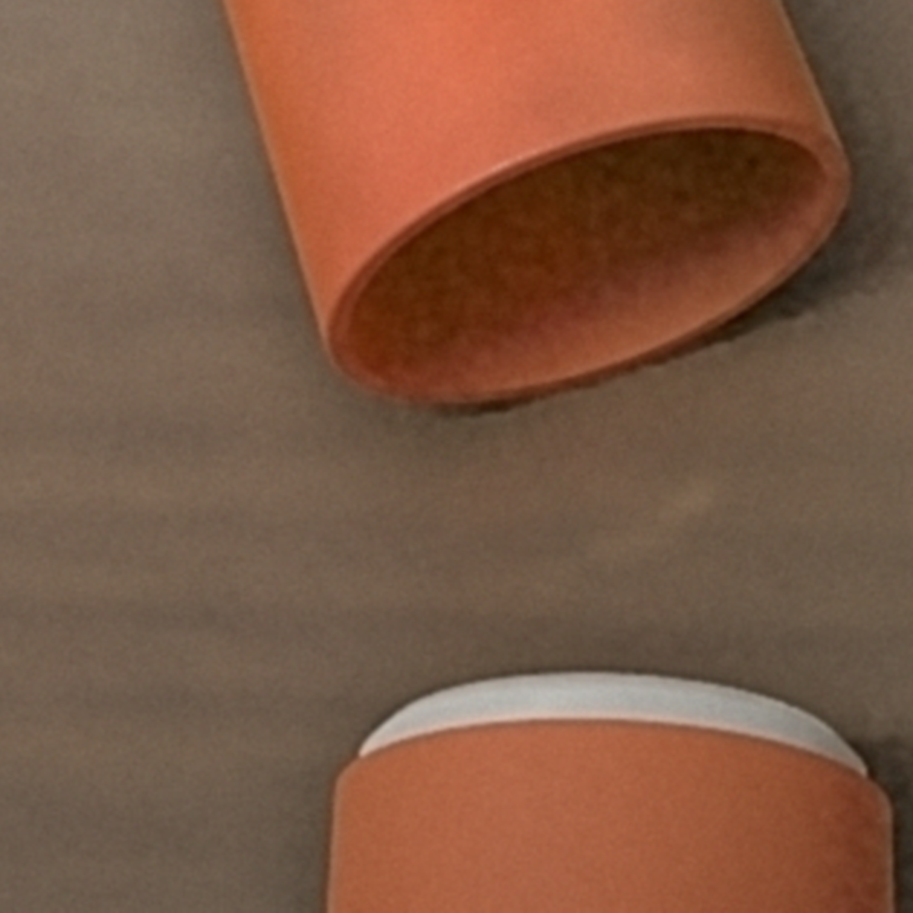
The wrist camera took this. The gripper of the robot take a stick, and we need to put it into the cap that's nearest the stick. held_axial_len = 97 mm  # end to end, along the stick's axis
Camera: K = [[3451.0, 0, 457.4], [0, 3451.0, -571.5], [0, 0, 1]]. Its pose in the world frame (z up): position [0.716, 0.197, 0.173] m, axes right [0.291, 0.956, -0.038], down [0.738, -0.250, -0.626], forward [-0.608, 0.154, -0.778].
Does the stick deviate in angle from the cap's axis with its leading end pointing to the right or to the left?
Right
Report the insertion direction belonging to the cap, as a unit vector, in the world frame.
[-1.00, 0.00, 0.00]
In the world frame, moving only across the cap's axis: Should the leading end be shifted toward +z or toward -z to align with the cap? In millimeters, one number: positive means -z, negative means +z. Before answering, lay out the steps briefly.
Move to the right ≈ 6.4 mm, along [0.00, 0.99, 0.12]
Move away from the viewer ≈ 1.1 mm, along [0.00, 0.12, -0.99]
z: 6.4 × 0.12 + 1.1 × -0.99 = -0.3 mm
Answer: 0.3
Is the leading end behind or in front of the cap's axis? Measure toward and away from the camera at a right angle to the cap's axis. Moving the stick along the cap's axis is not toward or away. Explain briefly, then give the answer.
Leading end at [613, 748], cap at [591, 266]
Gap along the axis ≈ 22.6 mm
Pushed straight in, it lands at [466, 301]
Its miss has a component of 9.1 px toward the viewer
Scale that way ≈ 8.51 px/mm
Offset = 9.1 / 8.51 = 1.1 mm
Answer: In front
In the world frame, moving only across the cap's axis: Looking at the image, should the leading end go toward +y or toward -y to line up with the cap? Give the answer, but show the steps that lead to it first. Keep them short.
Move to the right ≈ 6.4 mm, along [0.00, 0.99, 0.12]
Move away from the viewer ≈ 1.1 mm, along [0.00, 0.12, -0.99]
y: 6.4 × 0.99 + 1.1 × 0.12 = 6.5 mm
Answer: +y
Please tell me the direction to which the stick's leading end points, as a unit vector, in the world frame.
[-0.94, 0.34, 0.02]
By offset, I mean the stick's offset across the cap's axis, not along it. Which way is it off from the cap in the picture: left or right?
Left
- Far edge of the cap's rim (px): [621, 362]
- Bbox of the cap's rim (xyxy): [349, 129, 830, 393]
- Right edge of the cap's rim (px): [830, 180]
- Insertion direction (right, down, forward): [-0.29, -0.74, 0.61]
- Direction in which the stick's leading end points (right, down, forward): [0.05, -0.79, 0.61]
